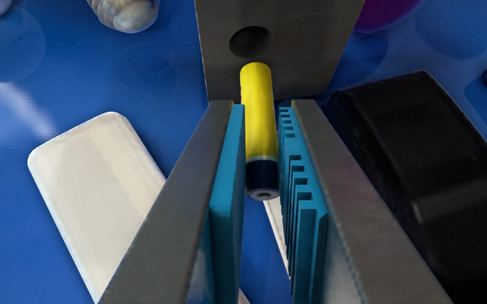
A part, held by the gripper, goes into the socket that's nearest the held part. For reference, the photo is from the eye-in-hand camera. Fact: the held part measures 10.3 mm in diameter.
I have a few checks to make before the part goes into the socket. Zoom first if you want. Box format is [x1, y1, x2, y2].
[160, 0, 350, 190]
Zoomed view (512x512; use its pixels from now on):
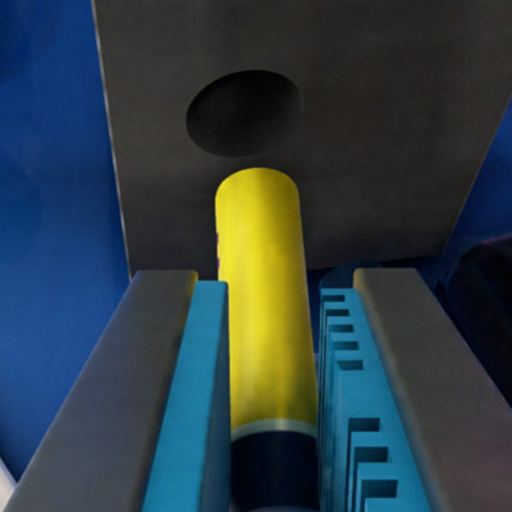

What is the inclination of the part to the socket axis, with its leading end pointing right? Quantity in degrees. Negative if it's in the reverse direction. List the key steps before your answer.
Leading end at (256, 194)
30 mm back along its center line: (271, 409)
If it were straight, that would be at (303, 412)
The difference has a component of 30.3 px left
At about 9.19 px/mm, that's 30.3 / 9.19 = 3.3 mm
Its back end leans asin(3.3 / 30) = 6° that way, so its leading end points right
So: 6

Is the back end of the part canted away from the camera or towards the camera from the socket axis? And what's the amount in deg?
Towards, 4°

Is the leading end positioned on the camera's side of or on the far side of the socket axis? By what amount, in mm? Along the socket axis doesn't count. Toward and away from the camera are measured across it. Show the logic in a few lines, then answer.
Leading end at (256, 194), socket at (244, 116)
Gap along the axis ≈ 8.9 mm
Pushed straight in, it lands at (244, 139)
Its miss has a component of 22.1 px away from the camera
Scale that way ≈ 5.48 px/mm
Offset = 22.1 / 5.48 = 4.0 mm
So: Far side, 4.0 mm

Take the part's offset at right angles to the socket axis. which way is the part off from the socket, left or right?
left

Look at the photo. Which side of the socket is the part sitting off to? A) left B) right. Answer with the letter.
A

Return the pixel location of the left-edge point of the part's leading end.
(215, 200)

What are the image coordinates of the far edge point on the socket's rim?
(253, 154)

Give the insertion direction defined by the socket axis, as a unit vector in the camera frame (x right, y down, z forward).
[-0.16, -0.90, 0.40]

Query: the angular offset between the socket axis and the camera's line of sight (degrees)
48°

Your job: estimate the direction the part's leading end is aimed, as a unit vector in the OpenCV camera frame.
[-0.03, -0.89, 0.46]
